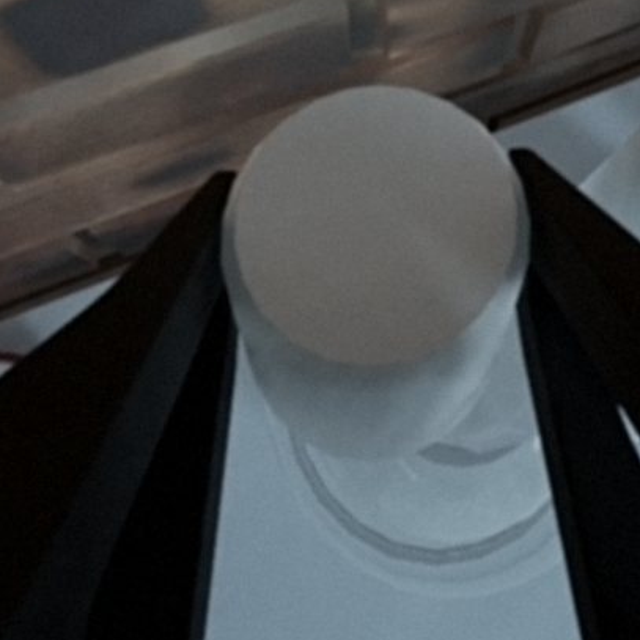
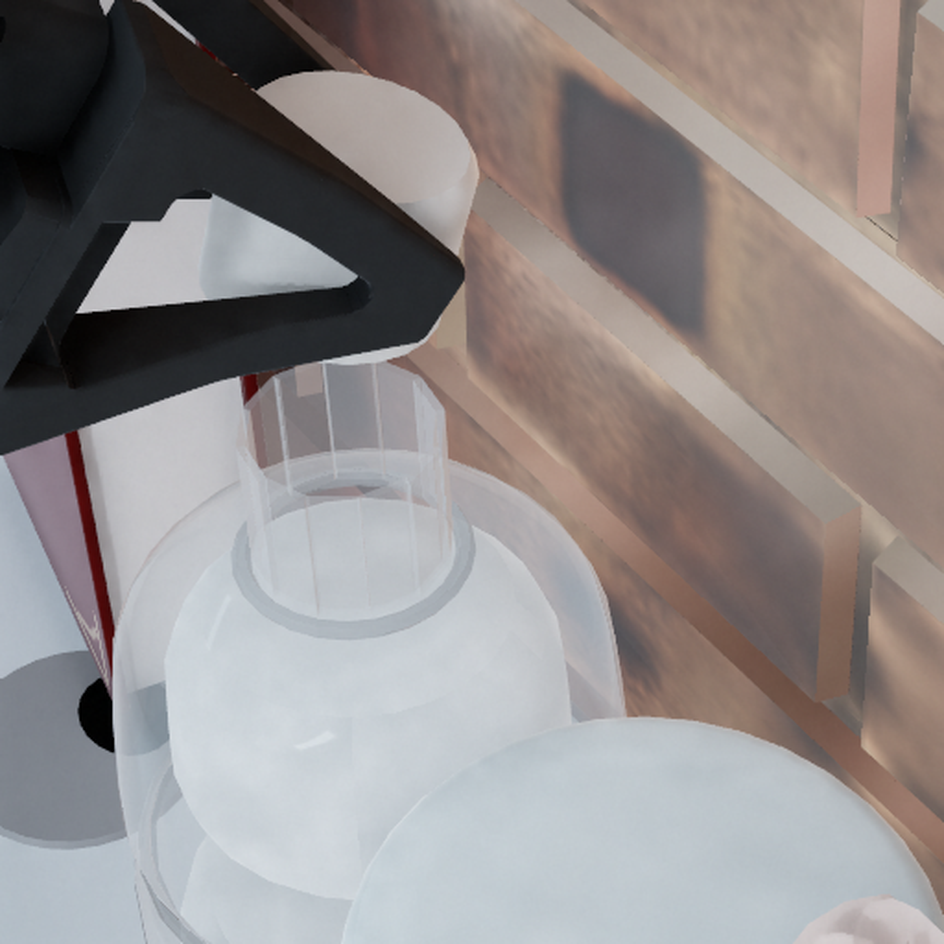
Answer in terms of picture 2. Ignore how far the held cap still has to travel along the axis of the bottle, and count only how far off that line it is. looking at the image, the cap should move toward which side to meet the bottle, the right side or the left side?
the right side
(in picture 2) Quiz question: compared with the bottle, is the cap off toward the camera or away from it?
Away from it
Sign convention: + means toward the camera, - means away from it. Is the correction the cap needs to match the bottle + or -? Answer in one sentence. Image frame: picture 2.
The correction is +.
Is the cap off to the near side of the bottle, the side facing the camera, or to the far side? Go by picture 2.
far
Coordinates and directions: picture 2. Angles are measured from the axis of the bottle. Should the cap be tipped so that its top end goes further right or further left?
left
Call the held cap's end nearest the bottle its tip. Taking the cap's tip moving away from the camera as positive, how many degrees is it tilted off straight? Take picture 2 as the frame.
-2°
